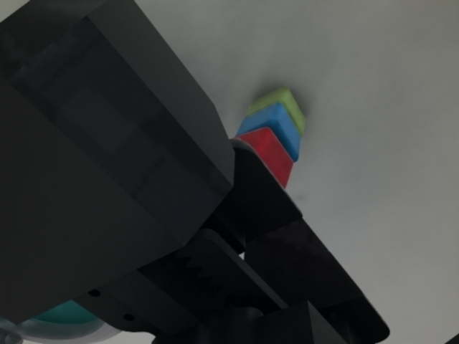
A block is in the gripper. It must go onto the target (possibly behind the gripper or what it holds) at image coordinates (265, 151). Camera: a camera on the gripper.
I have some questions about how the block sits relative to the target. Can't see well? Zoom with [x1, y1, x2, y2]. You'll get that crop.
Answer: [170, 80, 300, 210]
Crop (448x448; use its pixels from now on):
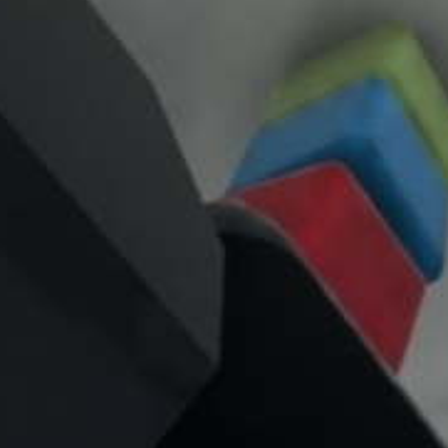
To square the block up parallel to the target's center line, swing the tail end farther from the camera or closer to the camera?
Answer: Closer
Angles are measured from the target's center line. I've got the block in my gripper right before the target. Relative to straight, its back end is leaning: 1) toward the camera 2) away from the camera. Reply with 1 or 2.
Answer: 2
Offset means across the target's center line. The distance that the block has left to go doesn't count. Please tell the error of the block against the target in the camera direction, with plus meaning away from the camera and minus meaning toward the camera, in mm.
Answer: -5 mm
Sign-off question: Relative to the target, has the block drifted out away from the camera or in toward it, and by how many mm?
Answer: In toward the camera, 5 mm
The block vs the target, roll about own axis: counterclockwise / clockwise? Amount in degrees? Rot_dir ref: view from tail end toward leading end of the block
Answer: 0°
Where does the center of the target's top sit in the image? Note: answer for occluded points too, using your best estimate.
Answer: (328, 245)
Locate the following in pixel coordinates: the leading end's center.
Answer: (311, 241)
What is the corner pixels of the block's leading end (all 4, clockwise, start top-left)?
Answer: (192, 200), (343, 150), (434, 283), (285, 318)
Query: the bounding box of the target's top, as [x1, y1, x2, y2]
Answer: [214, 140, 443, 340]
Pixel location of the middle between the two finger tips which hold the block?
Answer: (284, 304)
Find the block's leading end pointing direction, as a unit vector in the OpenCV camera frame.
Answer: [0.34, -0.71, 0.62]
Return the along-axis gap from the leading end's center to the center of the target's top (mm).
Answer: 9
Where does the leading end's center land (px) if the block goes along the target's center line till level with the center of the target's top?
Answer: (321, 210)
